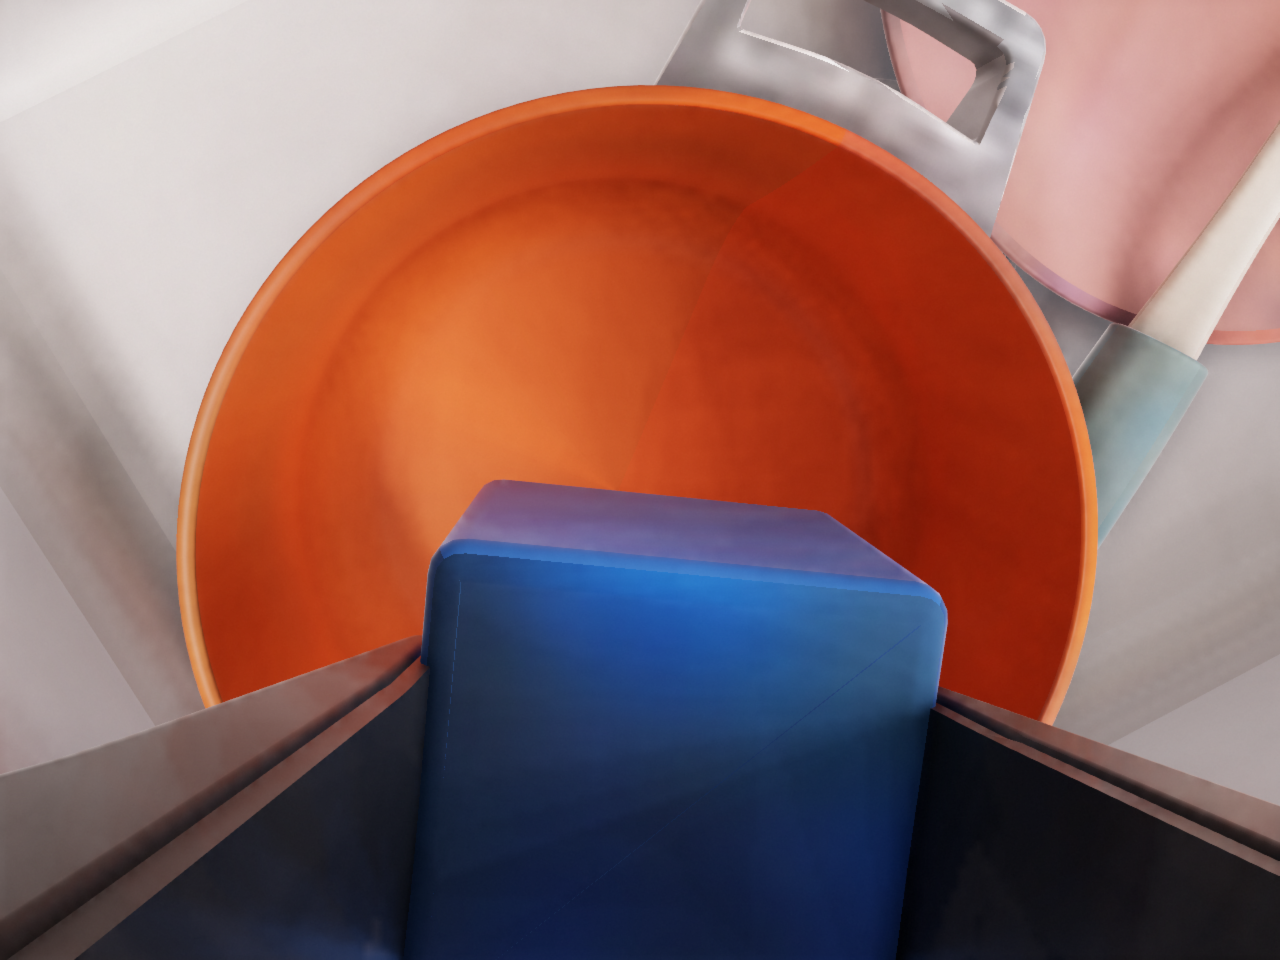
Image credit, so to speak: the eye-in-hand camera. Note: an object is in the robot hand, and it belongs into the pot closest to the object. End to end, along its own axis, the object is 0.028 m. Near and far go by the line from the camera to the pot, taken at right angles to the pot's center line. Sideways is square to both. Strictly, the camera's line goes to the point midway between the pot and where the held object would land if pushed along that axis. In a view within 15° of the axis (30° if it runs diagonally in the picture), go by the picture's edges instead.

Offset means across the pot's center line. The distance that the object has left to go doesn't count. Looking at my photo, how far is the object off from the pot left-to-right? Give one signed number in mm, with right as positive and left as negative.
-4.7 mm

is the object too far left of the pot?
yes

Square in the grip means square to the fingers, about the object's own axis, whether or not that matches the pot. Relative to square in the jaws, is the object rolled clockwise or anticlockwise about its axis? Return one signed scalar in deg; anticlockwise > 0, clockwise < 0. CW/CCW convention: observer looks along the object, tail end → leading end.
0

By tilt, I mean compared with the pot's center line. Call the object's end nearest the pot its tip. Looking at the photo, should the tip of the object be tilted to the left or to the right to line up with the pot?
To the left.

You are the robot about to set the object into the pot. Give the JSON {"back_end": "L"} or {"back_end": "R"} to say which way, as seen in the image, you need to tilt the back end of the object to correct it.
{"back_end": "R"}

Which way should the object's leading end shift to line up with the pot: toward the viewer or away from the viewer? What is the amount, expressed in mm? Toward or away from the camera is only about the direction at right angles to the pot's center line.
3.7 mm toward

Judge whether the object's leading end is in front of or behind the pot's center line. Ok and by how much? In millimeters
3.7 mm behind

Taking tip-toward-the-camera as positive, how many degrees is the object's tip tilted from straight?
-3 degrees

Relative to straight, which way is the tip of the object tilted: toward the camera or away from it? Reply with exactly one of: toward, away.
away
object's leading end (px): (641, 665)
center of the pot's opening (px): (659, 569)
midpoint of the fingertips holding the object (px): (639, 706)
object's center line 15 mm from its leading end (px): (652, 733)
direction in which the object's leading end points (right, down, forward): [-0.05, -0.13, 0.99]
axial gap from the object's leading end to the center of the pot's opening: 11.0 mm
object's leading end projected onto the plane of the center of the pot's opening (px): (627, 626)
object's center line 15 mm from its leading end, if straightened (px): (666, 737)
